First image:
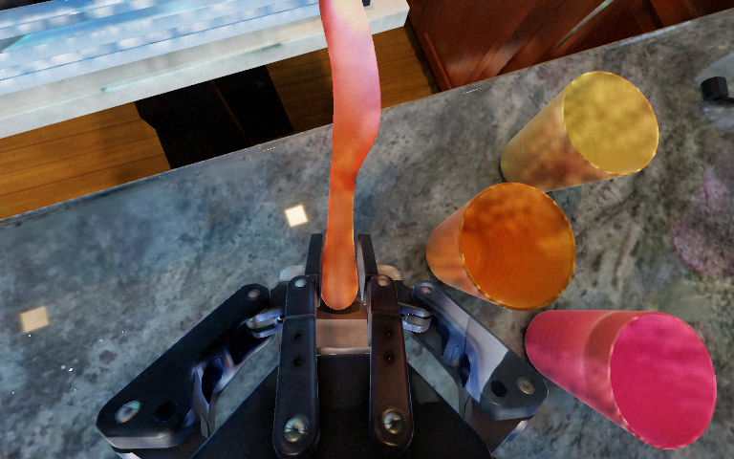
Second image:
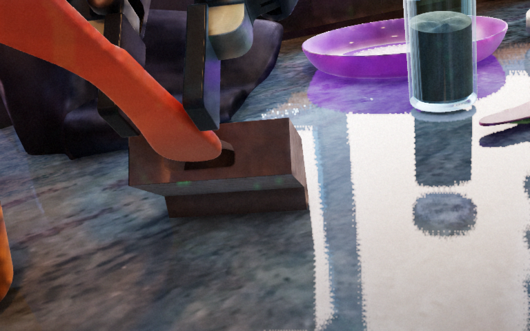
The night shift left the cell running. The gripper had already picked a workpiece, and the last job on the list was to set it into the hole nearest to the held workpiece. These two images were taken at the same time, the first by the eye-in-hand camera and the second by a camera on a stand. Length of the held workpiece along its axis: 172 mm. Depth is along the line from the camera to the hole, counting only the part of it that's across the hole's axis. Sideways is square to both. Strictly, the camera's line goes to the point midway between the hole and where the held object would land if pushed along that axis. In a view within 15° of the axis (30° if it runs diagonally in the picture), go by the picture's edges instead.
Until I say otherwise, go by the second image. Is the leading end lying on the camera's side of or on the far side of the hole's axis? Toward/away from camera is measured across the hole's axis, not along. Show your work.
The second image: leading end at x=199, y=152, hole at x=198, y=152
The first image: leading end at x=338, y=306, hole at x=339, y=307
Let g be the gap along the axis, d the offset away from the second image's camera, and s the offset downward in the second image
s ≈ -0.4 mm
In the second image it looks -0.3 mm out along the axis: 0.36 g + 0.93 d = -0.3
In the first image it looks 0.8 mm out along the axis: 0.77 g - 0.32 d + 0.55 s = 0.8
Solving: g = 1.0 mm, d = -0.7 mm
=> Camera's side
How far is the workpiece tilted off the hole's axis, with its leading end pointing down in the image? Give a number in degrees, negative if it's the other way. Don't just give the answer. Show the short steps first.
Leading end at x=199, y=152
50 mm back along its center line: x=153, y=110
If it were straight, that would be at x=151, y=122
The difference has a component of 11.9 px up in the image
At about 3.17 px/mm, that's 11.9 / 3.17 = 3.8 mm
Its back end leans asin(3.8 / 50) = 4° that way, so its leading end points down in the image
=> 4
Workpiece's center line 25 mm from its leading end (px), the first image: x=339, y=276
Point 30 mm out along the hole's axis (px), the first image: x=342, y=269
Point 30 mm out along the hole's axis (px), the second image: x=172, y=137
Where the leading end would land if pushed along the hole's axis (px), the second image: x=200, y=152
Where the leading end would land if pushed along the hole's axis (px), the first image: x=338, y=307
